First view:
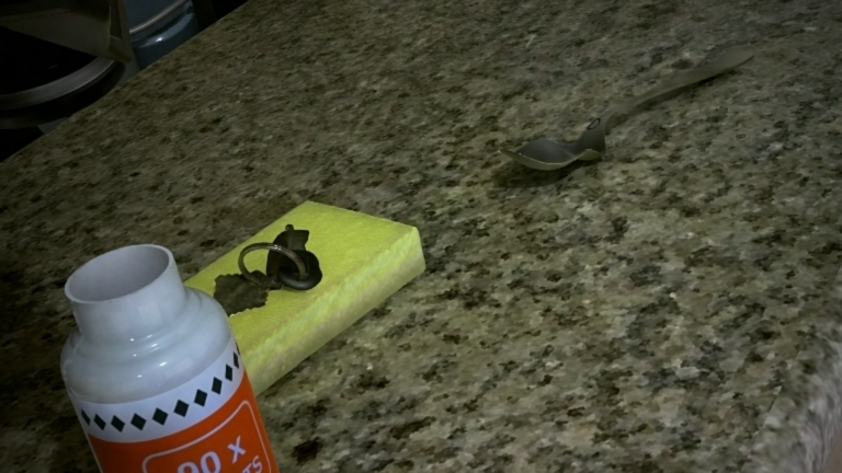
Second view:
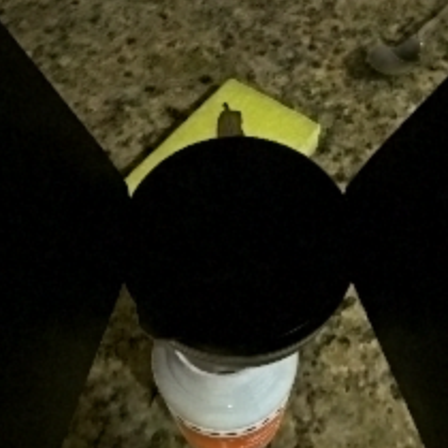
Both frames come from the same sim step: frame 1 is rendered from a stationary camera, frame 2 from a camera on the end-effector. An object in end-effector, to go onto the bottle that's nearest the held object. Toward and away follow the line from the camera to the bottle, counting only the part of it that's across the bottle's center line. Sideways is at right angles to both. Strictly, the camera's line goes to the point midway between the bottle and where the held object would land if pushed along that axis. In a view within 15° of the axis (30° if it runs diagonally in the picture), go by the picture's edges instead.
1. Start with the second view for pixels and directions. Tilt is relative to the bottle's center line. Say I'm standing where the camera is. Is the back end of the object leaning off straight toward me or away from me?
Toward
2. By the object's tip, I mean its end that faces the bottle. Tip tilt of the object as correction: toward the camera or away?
As correction, the tip should be tilted 6.3° toward the camera.
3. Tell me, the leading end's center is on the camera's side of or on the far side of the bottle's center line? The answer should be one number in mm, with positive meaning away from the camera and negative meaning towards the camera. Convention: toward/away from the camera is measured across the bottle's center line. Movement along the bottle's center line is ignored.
-11
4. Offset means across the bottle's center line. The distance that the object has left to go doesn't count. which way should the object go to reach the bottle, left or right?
left
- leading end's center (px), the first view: (50, 87)
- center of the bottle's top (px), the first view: (119, 273)
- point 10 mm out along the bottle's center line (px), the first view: (107, 242)
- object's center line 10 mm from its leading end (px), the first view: (35, 53)
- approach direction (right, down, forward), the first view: [0.20, 0.86, 0.47]
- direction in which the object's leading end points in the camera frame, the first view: [0.20, 0.80, 0.56]
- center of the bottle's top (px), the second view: (223, 327)
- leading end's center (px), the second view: (238, 262)
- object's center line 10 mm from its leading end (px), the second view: (239, 241)
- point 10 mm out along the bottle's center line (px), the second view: (222, 314)
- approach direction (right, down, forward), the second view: [-0.04, 0.50, 0.87]
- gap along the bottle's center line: 61 mm
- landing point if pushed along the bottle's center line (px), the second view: (240, 360)
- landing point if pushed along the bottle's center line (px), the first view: (125, 290)
